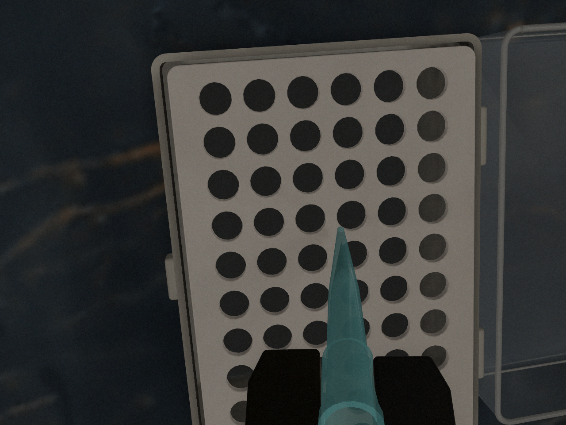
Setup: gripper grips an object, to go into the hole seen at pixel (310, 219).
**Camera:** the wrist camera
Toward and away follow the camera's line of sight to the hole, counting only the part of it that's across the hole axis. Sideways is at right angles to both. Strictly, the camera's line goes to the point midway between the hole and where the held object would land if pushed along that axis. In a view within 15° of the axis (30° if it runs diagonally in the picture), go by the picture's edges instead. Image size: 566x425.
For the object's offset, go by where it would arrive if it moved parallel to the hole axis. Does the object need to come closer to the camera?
Yes.
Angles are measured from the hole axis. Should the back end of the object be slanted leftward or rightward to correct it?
It should be slanted rightward.
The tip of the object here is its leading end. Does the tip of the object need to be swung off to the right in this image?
No.
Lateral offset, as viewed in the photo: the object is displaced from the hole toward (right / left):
Right
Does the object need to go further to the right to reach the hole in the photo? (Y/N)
N
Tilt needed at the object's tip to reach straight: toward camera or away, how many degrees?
Away, 3°
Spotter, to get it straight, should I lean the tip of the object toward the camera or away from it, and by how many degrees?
Away from the camera, 3°
